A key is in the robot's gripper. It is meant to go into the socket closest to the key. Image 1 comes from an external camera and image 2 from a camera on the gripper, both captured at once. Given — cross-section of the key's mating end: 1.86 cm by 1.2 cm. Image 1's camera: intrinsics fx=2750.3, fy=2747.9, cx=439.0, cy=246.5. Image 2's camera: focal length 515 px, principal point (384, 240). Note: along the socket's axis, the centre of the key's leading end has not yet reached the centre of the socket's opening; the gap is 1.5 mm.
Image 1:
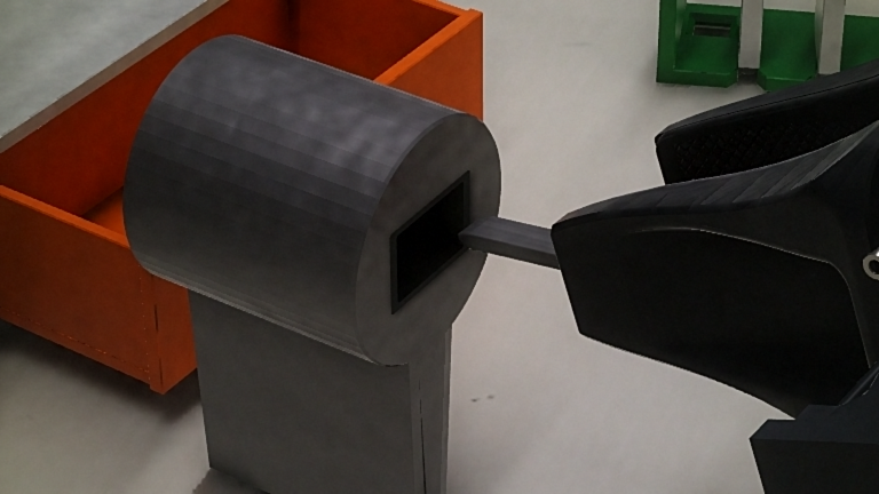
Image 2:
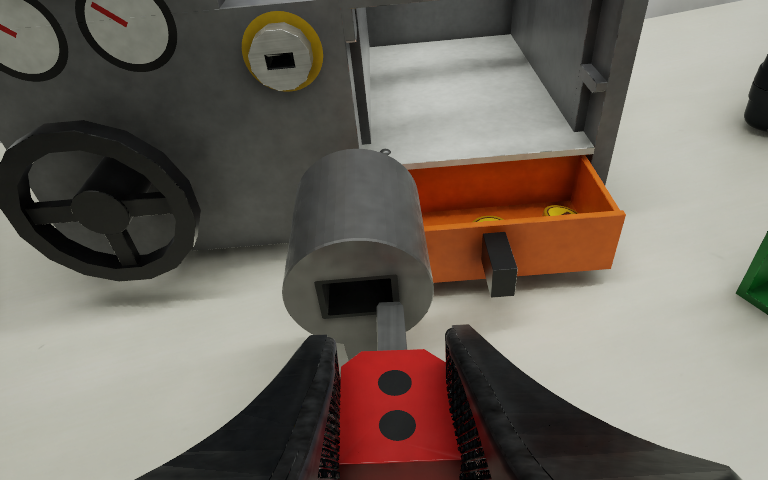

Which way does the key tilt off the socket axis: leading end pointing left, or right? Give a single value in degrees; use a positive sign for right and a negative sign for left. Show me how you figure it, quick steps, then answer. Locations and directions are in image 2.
Leading end at (389, 303)
50 mm back along its center line: (397, 446)
If it were straight, that would be at (401, 464)
The difference has a component of 3.2 px left
At about 4.46 px/mm, that's 3.2 / 4.46 = 0.7 mm
Its back end leans asin(0.7 / 50) = 1° that way, so its leading end points right
=> 1
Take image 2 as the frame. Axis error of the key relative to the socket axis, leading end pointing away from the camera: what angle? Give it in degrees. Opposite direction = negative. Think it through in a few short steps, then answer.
Leading end at (389, 303)
50 mm back along its center line: (397, 446)
If it were straight, that would be at (401, 464)
The difference has a component of 15.7 px toward the camera
At about 2.22 px/mm, that's 15.7 / 2.22 = 7.1 mm
Its back end leans asin(7.1 / 50) = 8° that way, so its leading end points away from the camera
=> 8
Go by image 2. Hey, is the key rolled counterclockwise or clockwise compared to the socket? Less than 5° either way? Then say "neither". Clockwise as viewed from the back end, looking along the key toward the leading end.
neither
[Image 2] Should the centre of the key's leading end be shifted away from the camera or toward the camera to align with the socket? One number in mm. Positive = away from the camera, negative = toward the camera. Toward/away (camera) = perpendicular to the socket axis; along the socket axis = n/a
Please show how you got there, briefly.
Image 2: leading end at (389, 303), socket at (358, 297)
Image 1: leading end at (467, 229), socket at (430, 241)
Let g be the gap along the axis, d the offset away from image 2's camera, and s the offset to the right in image 2
s ≈ 9.3 mm
In image 2 it looks 1.9 mm out along the axis: 0.72 g + 0.69 d - 0.03 s = 1.9
In image 1 it looks -4.3 mm across the axis (down is positive): 0.8 d - 0.59 s = -4.3
Solving: g = 1.6 mm, d = 1.5 mm
=> -1.5
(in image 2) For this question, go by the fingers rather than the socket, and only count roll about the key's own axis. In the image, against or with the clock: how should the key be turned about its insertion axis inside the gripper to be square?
against the clock
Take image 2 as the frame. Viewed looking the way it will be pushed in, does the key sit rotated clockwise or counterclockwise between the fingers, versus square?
clockwise
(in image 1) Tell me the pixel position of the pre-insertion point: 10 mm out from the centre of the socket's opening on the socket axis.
(479, 260)
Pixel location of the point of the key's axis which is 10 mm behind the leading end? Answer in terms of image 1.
(515, 240)
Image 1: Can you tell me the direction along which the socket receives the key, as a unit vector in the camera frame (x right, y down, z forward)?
[-0.83, -0.31, 0.46]
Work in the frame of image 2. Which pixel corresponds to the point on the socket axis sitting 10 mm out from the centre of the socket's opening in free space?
(358, 322)
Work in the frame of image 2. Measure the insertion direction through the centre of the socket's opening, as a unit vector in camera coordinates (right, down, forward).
[-0.04, -0.64, 0.77]
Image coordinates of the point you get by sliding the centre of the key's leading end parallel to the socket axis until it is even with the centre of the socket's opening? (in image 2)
(389, 299)
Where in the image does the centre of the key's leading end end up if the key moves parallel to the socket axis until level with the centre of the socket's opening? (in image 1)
(460, 226)
